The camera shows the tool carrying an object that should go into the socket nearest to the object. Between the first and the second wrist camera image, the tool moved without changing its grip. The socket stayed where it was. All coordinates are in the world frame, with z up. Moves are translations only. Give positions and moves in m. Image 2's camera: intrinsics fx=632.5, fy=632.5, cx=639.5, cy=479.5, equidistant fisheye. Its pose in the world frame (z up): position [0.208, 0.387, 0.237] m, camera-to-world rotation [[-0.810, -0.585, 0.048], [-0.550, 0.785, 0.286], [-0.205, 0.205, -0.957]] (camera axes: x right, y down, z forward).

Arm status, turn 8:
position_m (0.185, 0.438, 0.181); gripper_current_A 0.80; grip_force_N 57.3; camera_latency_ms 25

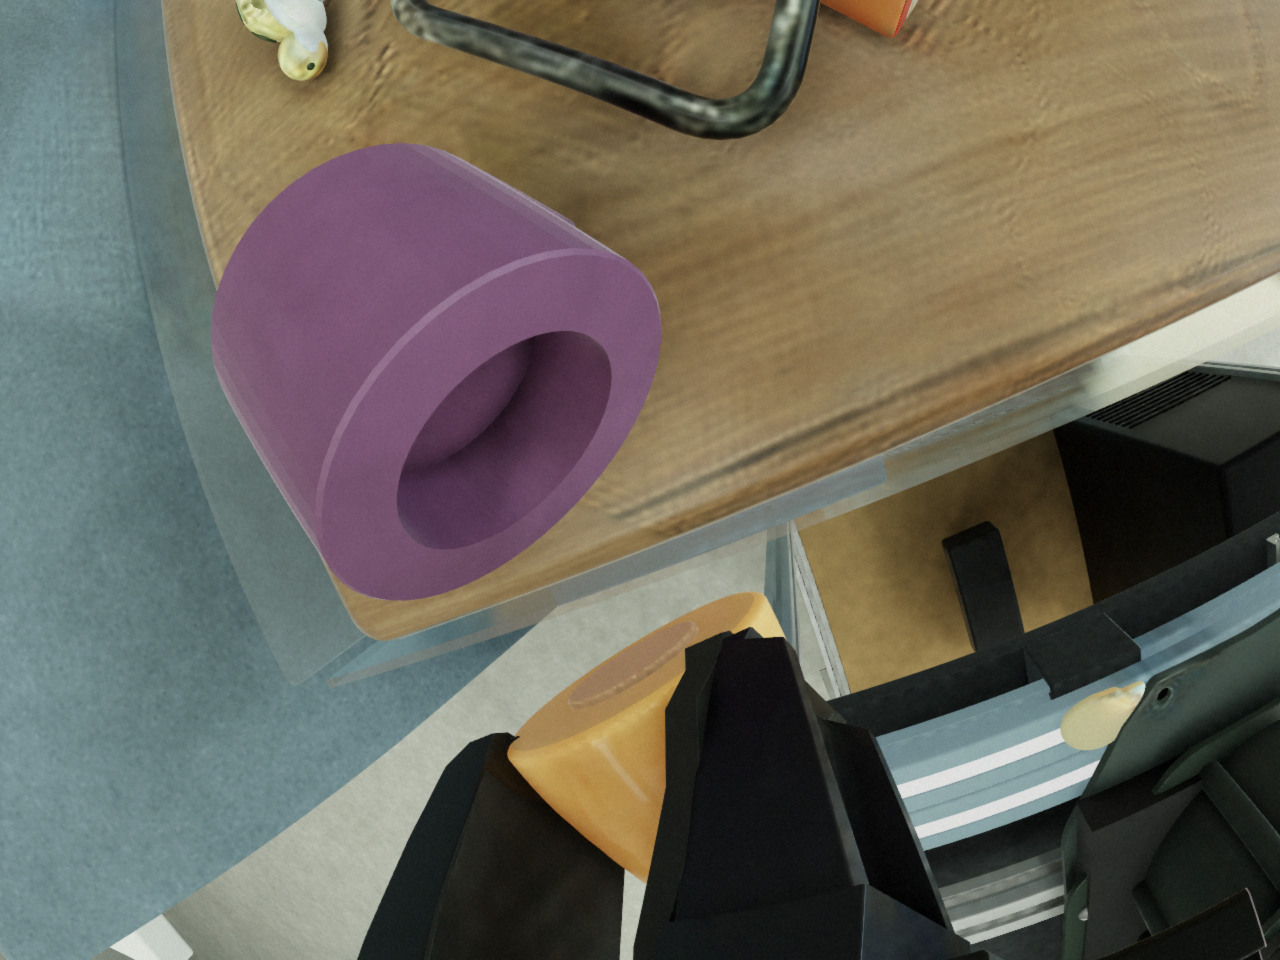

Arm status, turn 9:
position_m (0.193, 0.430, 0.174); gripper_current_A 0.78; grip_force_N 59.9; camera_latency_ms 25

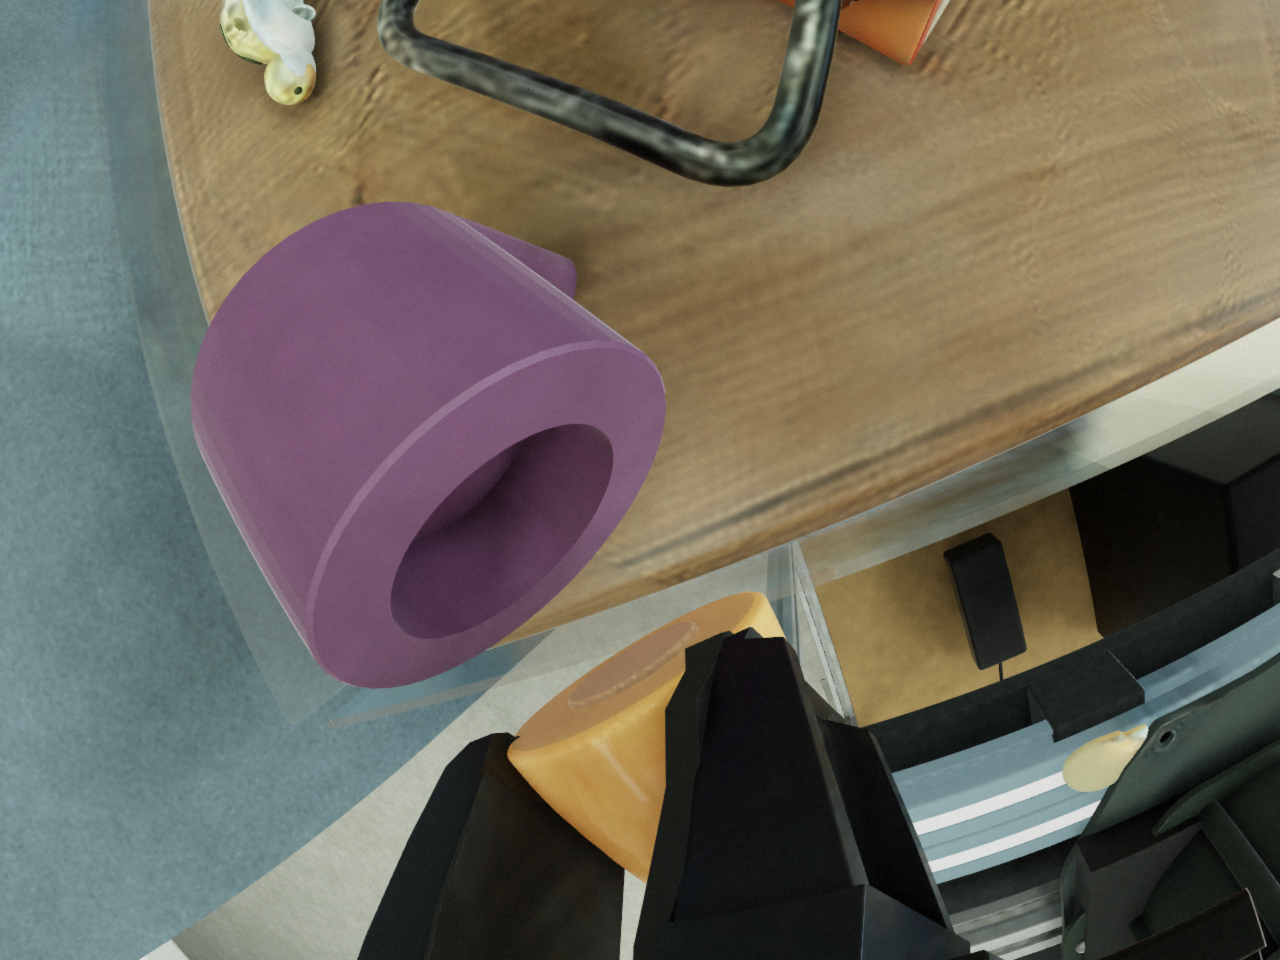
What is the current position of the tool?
(0.193, 0.430, 0.174)
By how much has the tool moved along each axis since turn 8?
(0.008, -0.008, -0.007)
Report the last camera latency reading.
25 ms
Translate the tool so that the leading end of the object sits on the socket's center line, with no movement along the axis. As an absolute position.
(0.193, 0.430, 0.174)
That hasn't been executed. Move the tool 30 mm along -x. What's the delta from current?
(-0.030, 0.000, 0.000)
